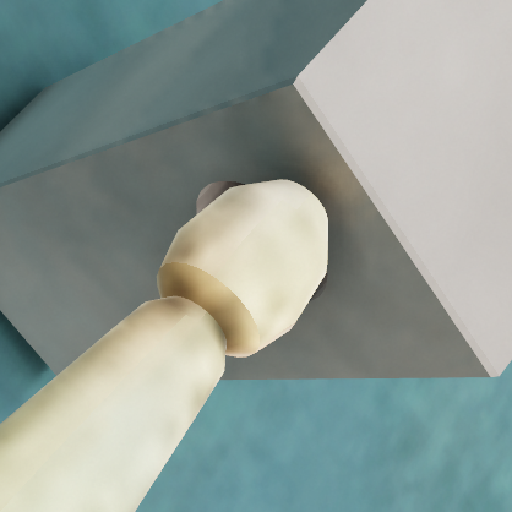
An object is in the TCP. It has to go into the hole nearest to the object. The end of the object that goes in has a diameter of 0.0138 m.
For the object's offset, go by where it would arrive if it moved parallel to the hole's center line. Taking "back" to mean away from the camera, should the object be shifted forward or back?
back

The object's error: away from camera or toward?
Toward the camera.
